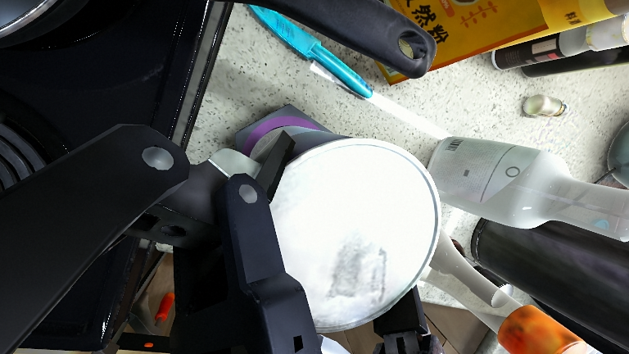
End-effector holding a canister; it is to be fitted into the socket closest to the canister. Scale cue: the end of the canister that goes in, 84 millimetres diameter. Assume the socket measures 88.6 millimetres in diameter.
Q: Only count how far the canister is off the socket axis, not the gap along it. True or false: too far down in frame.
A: False
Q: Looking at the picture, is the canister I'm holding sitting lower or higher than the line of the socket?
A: higher
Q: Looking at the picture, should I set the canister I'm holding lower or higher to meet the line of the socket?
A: lower
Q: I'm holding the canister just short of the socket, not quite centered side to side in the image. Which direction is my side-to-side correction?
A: Rightward.
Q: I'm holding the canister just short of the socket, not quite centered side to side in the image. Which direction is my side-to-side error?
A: Leftward.
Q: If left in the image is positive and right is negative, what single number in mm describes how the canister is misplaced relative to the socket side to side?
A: +4 mm
